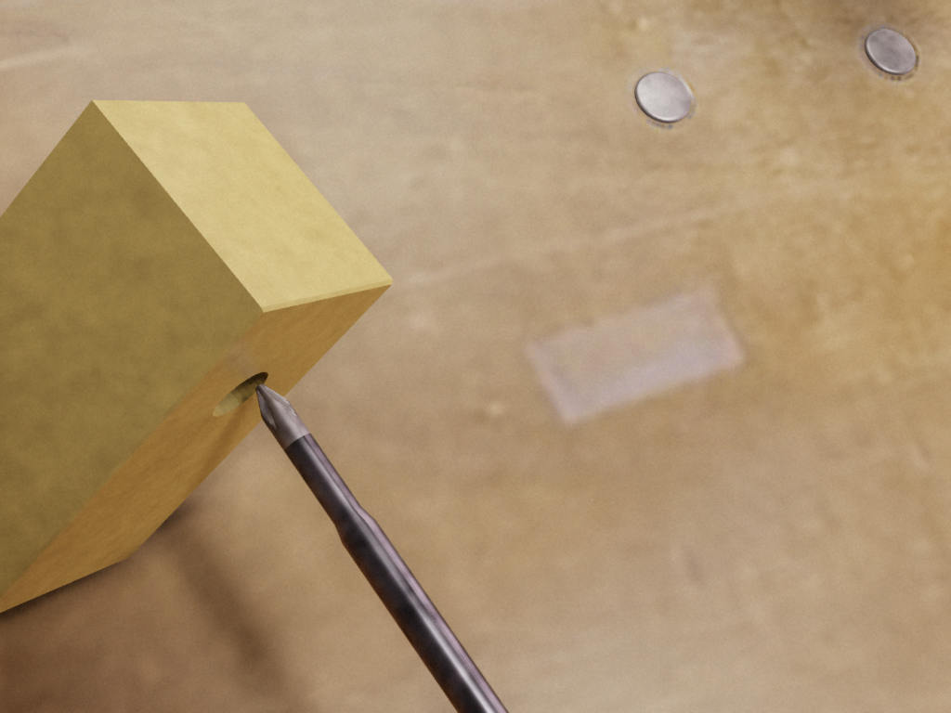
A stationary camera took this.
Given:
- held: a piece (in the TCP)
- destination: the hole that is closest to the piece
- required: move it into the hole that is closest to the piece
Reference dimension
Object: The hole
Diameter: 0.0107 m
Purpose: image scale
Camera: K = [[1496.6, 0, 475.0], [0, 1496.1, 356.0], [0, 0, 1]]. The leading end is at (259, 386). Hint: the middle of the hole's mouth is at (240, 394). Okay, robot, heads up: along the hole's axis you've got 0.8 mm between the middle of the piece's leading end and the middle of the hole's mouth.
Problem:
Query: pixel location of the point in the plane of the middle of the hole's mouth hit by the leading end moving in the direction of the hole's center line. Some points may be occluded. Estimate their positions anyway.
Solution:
(256, 382)

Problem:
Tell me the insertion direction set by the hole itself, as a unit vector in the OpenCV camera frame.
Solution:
[-0.64, -0.75, 0.17]

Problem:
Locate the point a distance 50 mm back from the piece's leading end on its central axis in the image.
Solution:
(441, 651)

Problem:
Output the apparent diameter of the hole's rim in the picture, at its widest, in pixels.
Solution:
69 px

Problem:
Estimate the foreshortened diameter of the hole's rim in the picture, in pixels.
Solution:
17 px

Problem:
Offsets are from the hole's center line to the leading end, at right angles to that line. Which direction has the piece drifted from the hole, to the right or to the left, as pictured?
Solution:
It has drifted to the right.

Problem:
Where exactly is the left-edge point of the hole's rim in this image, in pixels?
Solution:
(213, 415)

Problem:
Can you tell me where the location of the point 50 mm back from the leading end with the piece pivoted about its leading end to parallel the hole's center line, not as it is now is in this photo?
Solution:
(461, 636)

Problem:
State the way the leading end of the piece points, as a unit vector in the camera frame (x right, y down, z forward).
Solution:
[-0.58, -0.79, 0.19]

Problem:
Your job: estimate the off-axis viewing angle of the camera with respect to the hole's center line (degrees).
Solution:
76 degrees

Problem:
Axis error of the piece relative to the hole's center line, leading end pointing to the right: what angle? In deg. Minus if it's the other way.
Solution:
4

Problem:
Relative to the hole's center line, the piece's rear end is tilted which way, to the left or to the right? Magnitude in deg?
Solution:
left, 4 degrees
